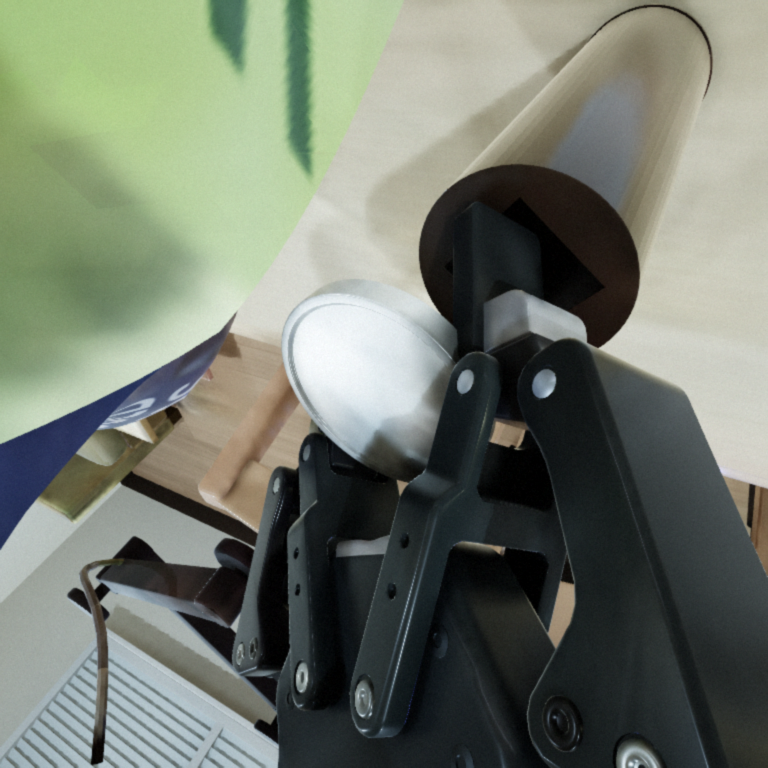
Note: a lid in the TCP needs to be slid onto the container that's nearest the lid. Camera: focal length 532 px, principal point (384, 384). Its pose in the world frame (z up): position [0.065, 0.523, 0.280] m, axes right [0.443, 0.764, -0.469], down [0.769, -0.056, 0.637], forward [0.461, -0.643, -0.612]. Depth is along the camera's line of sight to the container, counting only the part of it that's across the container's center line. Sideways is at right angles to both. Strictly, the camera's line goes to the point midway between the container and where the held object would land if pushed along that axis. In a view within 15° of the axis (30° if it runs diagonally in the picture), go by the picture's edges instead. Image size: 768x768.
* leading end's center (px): (389, 382)
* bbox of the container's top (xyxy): [418, 165, 640, 364]
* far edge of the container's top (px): (469, 342)
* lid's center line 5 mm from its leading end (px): (378, 394)
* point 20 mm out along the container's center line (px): (490, 322)
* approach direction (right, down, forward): [0.47, -0.64, 0.61]
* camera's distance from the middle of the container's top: 13.7 cm
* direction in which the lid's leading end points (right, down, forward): [0.53, -0.59, 0.62]
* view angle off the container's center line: 35°
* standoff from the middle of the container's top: 31.2 mm
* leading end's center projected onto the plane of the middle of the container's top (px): (440, 311)
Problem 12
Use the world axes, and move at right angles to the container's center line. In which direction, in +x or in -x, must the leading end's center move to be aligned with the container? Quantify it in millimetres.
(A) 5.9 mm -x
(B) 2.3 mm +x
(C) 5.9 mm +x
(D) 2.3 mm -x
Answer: A
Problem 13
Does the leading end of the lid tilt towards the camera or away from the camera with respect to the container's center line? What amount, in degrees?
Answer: away, 1°
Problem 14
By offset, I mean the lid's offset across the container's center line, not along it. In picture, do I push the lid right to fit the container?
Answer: Yes
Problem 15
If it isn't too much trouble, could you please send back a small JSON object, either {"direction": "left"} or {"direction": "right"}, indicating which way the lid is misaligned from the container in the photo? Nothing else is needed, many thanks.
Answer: {"direction": "left"}
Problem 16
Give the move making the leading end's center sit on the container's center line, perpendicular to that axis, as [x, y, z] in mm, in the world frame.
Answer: [-5.9, 25.8, 0.0]
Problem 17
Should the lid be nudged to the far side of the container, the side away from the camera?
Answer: No
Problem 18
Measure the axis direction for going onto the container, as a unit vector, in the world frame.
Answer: [0.00, 0.00, -1.00]
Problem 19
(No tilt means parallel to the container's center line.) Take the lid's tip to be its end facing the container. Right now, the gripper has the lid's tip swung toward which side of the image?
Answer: Right
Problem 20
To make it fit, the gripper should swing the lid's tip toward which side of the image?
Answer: Left
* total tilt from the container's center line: 4°
